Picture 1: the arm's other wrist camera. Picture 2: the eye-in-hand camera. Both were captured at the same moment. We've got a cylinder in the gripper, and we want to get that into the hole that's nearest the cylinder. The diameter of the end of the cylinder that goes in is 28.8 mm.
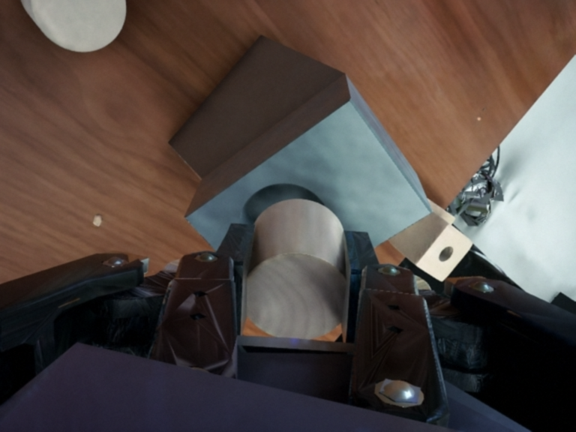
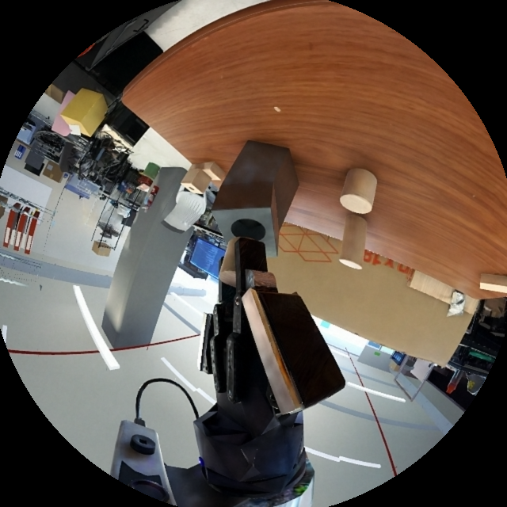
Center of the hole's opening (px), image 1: (284, 224)
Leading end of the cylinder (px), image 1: (297, 239)
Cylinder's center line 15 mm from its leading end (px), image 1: (296, 267)
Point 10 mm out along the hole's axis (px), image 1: (283, 239)
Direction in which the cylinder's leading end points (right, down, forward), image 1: [0.04, -0.49, 0.87]
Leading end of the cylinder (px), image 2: (245, 247)
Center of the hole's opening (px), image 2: (248, 231)
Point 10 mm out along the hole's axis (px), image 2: (246, 240)
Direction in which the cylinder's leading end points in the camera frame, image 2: [0.17, -0.82, 0.55]
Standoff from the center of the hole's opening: 13.5 mm
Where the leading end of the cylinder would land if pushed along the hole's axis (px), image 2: (247, 234)
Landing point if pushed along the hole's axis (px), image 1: (299, 219)
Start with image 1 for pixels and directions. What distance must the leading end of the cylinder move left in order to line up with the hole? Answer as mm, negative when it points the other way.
+4.6
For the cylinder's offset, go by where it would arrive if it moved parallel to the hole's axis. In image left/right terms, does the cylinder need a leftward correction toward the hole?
Yes
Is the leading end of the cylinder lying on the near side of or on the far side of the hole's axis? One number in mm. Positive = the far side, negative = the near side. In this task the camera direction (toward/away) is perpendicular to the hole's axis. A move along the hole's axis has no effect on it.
-2.1
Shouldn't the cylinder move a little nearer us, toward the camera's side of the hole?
No
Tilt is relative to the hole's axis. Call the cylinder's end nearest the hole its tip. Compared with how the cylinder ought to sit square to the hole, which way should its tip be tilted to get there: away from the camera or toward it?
Away from the camera
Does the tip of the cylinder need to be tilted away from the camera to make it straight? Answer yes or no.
yes
